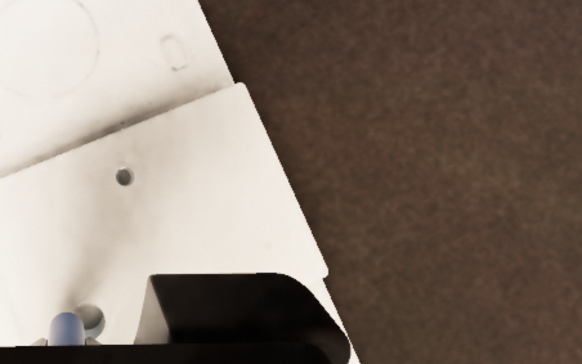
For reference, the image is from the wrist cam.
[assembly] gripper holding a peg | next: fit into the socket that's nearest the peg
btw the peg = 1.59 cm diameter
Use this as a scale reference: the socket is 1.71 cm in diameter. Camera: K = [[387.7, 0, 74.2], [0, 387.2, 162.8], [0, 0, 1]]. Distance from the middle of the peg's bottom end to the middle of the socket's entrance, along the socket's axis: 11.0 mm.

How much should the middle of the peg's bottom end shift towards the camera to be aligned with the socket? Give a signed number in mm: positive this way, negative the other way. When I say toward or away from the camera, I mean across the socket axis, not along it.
-1

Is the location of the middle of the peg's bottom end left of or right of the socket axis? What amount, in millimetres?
Left, 10 mm
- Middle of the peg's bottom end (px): [66, 329]
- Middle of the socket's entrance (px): [87, 321]
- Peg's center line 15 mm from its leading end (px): [66, 342]
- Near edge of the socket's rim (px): [86, 303]
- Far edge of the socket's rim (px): [88, 340]
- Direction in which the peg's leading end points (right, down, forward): [-0.02, 0.07, 1.00]
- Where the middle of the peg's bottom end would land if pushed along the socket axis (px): [66, 321]
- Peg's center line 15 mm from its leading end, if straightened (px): [66, 341]
